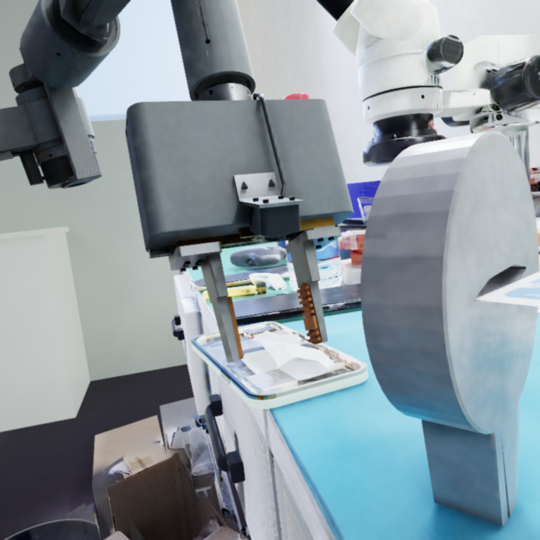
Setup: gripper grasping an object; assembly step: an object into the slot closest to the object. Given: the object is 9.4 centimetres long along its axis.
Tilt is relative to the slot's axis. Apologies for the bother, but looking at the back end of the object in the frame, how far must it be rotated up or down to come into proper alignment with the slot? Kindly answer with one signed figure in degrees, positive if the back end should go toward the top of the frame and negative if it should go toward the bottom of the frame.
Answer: +2.7°
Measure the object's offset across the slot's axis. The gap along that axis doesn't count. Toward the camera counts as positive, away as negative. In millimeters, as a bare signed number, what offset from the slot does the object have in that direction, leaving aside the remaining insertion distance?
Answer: 10.4
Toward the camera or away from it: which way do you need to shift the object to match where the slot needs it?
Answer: Away
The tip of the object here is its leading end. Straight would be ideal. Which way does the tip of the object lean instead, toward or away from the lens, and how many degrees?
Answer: Away from the lens, 7.8°
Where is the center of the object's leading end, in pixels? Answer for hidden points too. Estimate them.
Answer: [515, 282]
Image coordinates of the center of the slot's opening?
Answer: [503, 282]
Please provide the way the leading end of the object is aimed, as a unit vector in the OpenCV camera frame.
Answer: [-0.64, -0.06, 0.76]
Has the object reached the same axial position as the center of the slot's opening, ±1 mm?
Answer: no
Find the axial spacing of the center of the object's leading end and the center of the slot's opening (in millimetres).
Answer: 6.0
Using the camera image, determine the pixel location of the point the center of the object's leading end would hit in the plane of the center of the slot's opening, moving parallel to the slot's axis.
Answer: [491, 281]
